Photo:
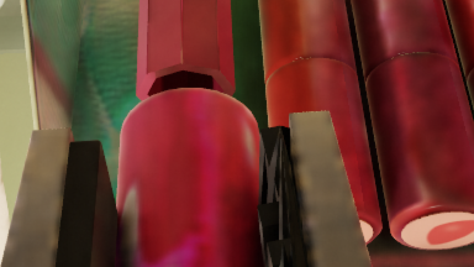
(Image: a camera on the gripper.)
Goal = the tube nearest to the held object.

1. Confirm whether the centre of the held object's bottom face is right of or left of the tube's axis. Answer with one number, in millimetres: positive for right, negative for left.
0.5

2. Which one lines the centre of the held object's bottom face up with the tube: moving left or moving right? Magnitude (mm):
0.5 mm left

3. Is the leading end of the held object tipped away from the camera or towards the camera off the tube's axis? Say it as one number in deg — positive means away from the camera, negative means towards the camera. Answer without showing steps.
12

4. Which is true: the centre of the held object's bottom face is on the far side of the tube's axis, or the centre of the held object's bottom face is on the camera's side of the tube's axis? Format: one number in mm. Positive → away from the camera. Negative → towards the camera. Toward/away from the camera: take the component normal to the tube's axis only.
-2.1

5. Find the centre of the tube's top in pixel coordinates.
(185,92)

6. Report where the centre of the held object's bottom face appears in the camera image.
(189,135)

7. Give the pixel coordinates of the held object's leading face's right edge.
(258,134)

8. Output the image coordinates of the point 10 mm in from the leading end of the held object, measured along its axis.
(191,200)

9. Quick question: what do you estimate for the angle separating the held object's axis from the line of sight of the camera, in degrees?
47

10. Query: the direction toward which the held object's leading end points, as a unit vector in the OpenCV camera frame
[0.00, -0.65, 0.76]

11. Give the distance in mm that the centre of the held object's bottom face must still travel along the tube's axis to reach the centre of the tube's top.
7.7 mm

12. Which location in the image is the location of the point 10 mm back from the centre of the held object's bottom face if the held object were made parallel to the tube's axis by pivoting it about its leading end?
(190,209)
